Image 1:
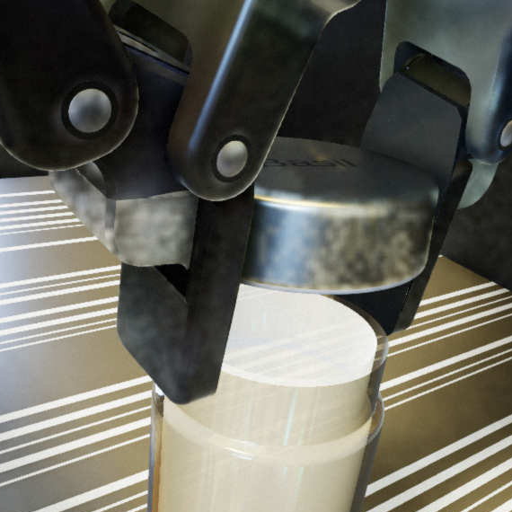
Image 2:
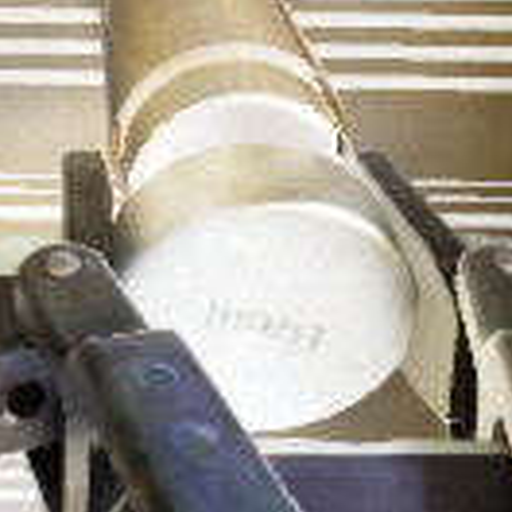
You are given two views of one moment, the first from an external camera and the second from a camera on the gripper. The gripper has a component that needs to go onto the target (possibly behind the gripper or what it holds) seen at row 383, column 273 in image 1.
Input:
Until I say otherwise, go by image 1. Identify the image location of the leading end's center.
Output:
x=299, y=245
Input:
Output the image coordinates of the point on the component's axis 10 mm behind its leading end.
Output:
x=303, y=187
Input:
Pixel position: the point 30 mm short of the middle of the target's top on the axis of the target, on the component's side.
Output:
x=295, y=232
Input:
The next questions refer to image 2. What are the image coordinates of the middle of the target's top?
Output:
x=231, y=157
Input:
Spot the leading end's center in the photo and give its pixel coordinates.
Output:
x=245, y=258
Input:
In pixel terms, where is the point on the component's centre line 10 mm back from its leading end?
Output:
x=258, y=307
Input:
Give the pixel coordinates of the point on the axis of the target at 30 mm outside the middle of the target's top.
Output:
x=263, y=266
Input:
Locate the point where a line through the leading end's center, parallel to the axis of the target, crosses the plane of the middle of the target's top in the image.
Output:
x=218, y=161
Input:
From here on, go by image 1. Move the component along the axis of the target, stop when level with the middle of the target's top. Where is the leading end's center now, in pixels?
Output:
x=279, y=377
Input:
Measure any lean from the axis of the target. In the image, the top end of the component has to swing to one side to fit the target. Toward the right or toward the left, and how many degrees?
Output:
Toward the right, 3.8°
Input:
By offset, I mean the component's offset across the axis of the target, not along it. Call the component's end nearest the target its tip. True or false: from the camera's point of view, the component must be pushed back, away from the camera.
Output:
False
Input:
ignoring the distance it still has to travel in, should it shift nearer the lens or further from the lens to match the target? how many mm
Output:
nearer the lens, 2.2 mm
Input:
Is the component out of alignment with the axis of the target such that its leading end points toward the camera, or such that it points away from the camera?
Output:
toward
